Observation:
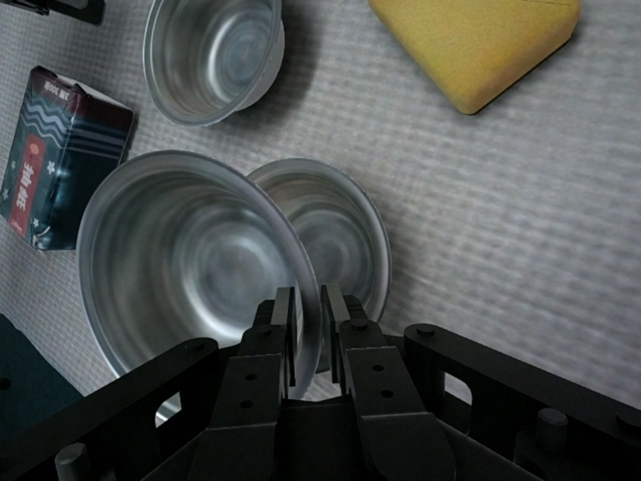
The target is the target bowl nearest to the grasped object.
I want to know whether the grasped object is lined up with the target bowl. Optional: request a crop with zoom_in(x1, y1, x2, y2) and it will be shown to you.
zoom_in(140, 130, 460, 450)
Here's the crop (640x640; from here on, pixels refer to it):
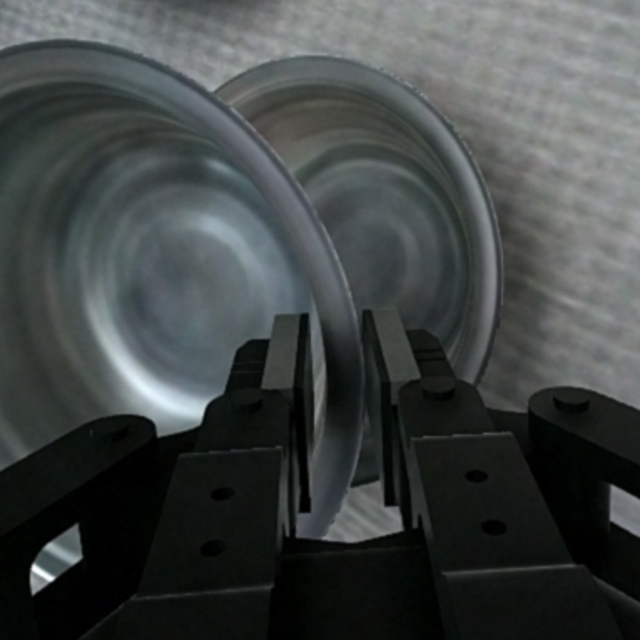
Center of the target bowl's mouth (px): (295, 270)
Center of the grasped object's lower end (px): (198, 290)
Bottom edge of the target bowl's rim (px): (313, 466)
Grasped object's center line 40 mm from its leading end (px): (100, 339)
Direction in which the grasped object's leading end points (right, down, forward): [0.37, -0.20, 0.91]
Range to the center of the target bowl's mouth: 24.1 cm
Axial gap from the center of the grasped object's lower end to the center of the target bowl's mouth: 34.6 mm
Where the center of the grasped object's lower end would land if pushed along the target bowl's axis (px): (271, 282)
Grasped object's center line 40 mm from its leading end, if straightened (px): (82, 302)
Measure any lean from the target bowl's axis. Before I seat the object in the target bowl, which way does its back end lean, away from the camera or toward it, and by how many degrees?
Toward the camera, by 6 degrees.
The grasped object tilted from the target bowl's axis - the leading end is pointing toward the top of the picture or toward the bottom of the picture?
Up
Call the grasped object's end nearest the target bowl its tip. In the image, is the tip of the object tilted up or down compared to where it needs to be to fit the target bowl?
up
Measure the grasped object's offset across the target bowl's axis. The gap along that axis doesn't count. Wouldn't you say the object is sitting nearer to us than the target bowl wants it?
No
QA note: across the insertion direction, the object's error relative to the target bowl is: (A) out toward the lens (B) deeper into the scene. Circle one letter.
B
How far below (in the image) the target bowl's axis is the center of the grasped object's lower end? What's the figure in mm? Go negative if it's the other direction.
3.0
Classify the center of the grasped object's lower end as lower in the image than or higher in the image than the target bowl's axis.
Lower
